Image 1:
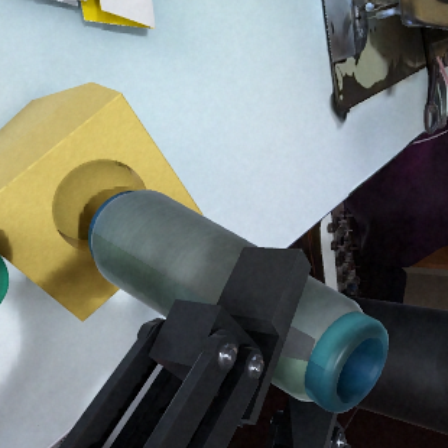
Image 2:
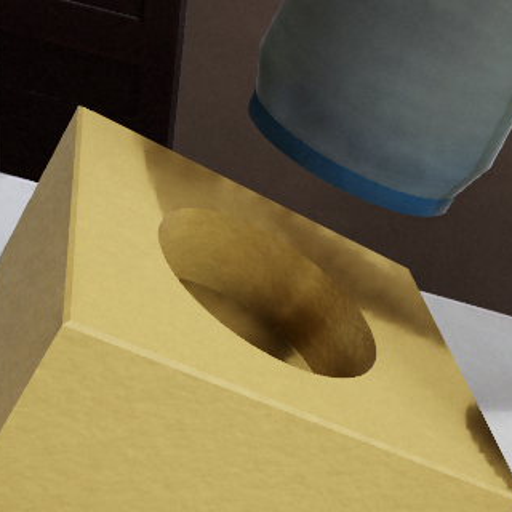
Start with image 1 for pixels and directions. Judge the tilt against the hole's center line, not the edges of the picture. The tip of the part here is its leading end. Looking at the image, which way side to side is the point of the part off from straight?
Left

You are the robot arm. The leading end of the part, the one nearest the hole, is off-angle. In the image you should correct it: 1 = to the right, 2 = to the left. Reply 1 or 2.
1

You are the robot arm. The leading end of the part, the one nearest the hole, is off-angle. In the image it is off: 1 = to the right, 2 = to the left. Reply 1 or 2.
2

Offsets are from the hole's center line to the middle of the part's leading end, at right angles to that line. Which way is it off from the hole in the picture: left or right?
Right

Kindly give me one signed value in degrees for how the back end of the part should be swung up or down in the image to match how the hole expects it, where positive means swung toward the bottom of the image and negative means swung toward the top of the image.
+4°

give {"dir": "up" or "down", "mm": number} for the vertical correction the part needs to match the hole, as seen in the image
{"dir": "up", "mm": 2.9}

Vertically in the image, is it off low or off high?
Low

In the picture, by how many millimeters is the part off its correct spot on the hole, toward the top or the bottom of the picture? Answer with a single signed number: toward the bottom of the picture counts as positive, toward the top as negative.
+2.9 mm
